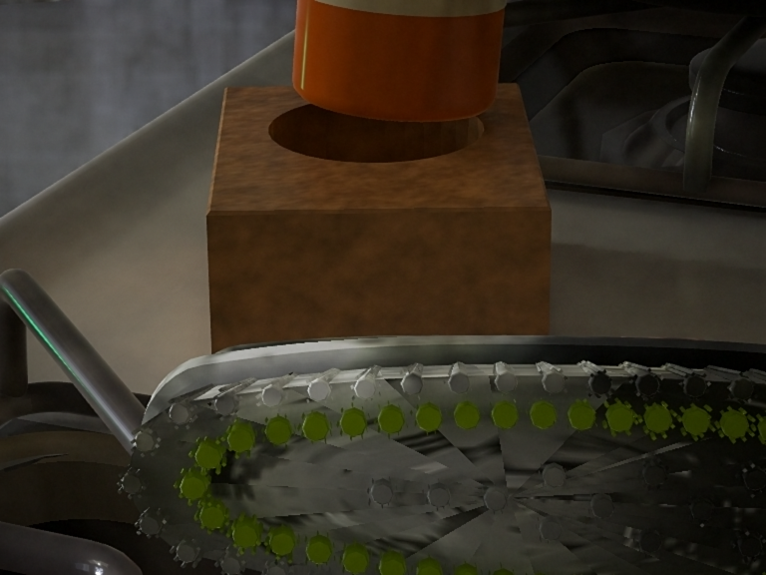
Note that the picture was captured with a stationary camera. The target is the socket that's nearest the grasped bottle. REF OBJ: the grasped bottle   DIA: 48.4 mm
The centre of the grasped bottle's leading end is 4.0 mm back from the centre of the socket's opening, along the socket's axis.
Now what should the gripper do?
Swing the grasped bottle's back end 5° left and 4° towards the camera, pivoting on its lower end. Shift the grasped bottle 4.1 mm left and 8.2 mm towards the camera. Then guide it straight in.
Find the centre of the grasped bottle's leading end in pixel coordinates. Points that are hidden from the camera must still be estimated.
(393, 101)
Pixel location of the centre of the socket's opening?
(376, 128)
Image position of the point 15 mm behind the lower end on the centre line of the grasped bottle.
(398, 38)
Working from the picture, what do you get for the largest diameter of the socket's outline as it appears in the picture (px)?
215
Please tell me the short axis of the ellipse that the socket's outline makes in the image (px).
67
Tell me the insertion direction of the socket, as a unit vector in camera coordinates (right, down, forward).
[0.01, 0.93, 0.37]
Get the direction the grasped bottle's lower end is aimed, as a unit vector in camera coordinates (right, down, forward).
[-0.07, 0.95, 0.30]
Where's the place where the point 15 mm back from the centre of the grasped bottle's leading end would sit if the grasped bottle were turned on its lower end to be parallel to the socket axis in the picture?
(392, 38)
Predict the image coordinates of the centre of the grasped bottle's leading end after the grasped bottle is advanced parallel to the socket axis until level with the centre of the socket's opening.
(393, 117)
